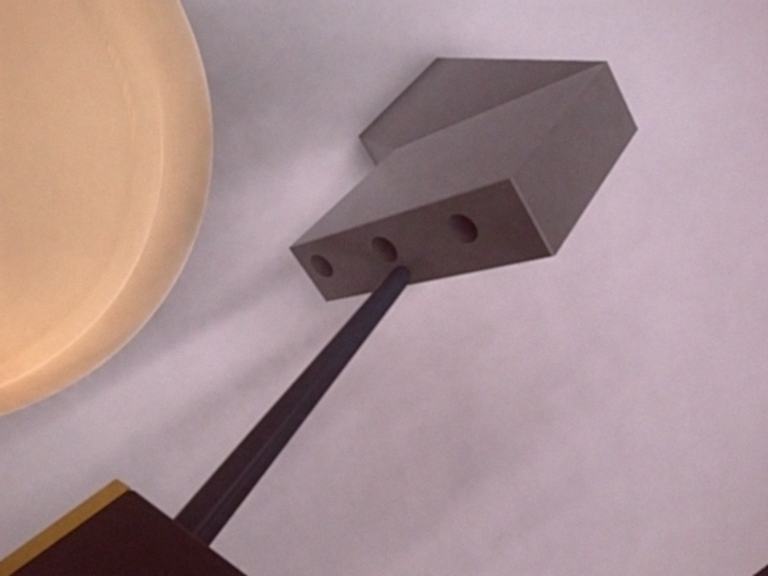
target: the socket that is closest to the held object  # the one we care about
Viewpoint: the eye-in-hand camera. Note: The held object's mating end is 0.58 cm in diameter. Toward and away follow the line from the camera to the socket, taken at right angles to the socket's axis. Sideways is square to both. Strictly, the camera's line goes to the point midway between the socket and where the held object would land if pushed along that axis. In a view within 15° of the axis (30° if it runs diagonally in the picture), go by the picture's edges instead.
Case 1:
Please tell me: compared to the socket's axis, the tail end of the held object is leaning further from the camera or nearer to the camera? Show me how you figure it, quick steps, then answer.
If it were straight, the held object would be seen about 51° from end-on
It's seen about 55° from end-on
Its tail end leans 55 - 51 = 4° further from the camera, so its leading end points nearer to the camera
Answer: further
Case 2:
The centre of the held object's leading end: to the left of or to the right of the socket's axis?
right
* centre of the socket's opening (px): (384, 249)
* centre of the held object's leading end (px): (406, 270)
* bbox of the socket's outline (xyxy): [371, 236, 397, 262]
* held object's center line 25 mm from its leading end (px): (336, 355)
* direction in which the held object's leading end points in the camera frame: [0.54, -0.65, 0.54]
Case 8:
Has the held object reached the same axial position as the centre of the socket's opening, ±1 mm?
yes
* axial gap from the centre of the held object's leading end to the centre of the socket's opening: 0.6 mm
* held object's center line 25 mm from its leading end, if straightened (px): (337, 349)
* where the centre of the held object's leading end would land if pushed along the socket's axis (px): (407, 268)
